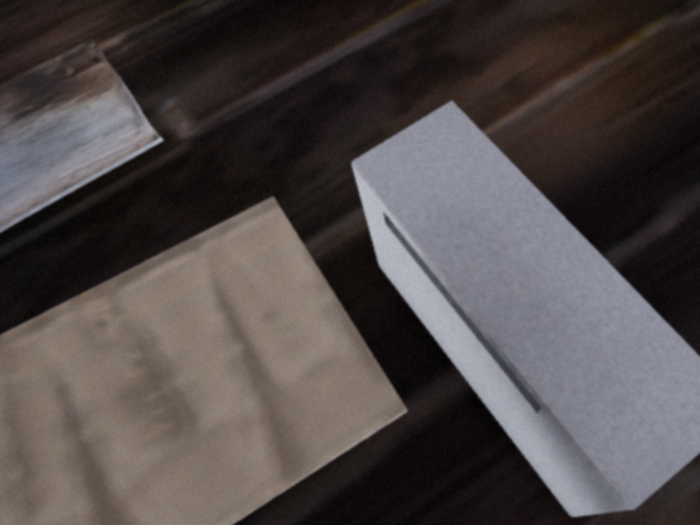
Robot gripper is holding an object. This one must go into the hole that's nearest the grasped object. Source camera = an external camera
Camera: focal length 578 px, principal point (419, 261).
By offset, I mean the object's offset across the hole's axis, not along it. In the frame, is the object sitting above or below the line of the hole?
Above
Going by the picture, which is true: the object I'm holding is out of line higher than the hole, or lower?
higher
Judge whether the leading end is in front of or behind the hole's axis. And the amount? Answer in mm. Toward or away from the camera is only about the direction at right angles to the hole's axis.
17.5 mm in front
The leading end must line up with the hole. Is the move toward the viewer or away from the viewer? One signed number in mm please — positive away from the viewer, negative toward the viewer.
17.5
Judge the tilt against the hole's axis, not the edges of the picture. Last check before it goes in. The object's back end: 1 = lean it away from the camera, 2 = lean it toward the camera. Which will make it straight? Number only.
1
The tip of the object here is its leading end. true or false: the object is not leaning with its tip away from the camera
false
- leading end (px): (334, 294)
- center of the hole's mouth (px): (455, 306)
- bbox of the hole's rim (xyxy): [382, 210, 541, 413]
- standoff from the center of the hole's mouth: 26.2 mm
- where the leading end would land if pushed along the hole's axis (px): (425, 234)
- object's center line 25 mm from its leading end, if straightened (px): (240, 356)
